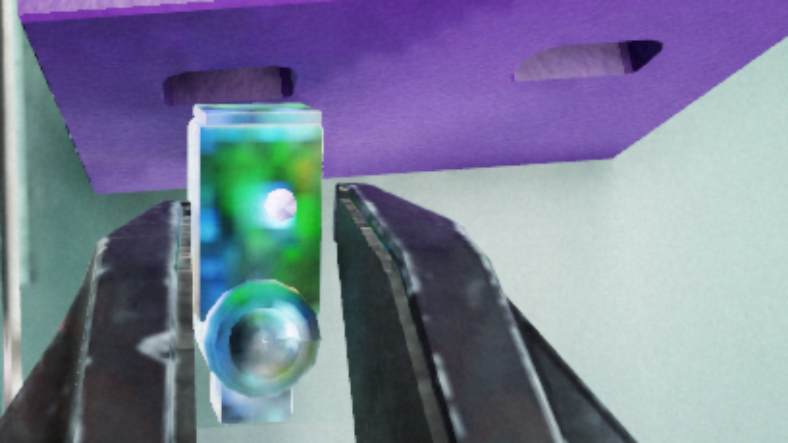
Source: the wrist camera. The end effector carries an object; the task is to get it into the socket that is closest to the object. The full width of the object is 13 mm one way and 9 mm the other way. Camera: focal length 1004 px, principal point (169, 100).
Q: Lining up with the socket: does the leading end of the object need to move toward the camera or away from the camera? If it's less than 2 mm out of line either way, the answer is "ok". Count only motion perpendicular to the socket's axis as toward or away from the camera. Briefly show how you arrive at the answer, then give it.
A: Leading end at (255, 107), socket at (229, 86)
Gap along the axis ≈ 4.0 mm
Pushed straight in, it lands at (252, 70)
Its miss has a component of 13.2 px toward the camera
Scale that way ≈ 3.25 px/mm
Offset = 13.2 / 3.25 = 4.1 mm
Answer: away
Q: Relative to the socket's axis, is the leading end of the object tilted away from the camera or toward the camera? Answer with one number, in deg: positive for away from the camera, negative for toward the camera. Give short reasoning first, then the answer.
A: If it were straight, the object would be seen about 72° from end-on
It's seen about 96° from end-on
Its rear end leans 96 - 72 = 24° away from the camera, so its leading end points toward the camera
Answer: -24
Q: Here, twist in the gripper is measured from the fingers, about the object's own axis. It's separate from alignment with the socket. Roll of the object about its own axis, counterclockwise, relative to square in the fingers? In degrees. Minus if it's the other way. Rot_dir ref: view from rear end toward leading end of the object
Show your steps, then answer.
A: Across its leading end, its midline runs from (195, 108) to (315, 106)
Square in the fingers, that would run from (194, 107) to (317, 107)
So it's rolled about 8° clockwise
Answer: -8
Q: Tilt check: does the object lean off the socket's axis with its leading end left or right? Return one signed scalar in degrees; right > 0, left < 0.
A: 5
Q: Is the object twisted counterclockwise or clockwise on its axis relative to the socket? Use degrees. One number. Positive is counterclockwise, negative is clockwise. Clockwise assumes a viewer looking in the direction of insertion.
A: -8
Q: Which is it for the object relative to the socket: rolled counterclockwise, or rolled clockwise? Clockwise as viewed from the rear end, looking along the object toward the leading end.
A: clockwise
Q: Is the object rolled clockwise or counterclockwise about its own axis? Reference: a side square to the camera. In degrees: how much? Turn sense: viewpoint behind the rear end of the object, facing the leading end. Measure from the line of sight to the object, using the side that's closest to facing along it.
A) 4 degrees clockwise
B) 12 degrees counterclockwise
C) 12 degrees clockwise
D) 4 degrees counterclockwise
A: C
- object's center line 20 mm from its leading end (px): (254, 299)
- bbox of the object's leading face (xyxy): [189, 102, 326, 112]
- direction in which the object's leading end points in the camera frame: [0.00, -1.00, -0.10]
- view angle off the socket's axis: 70 degrees
